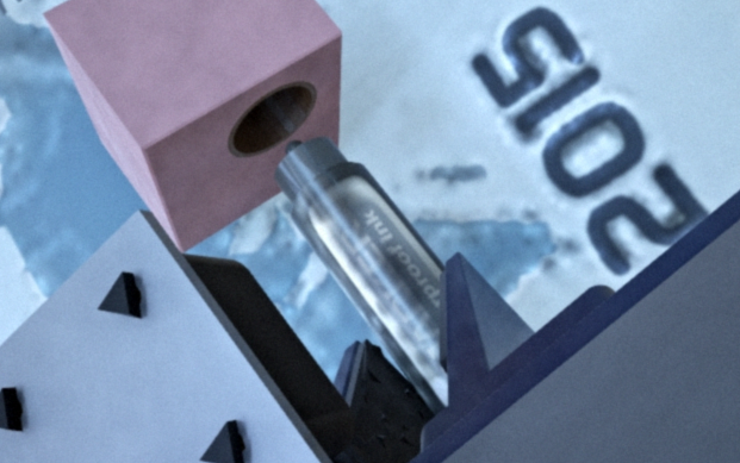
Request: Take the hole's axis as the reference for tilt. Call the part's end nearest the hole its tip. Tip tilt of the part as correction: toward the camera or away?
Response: As correction, the tip should be tilted 3° toward the camera.
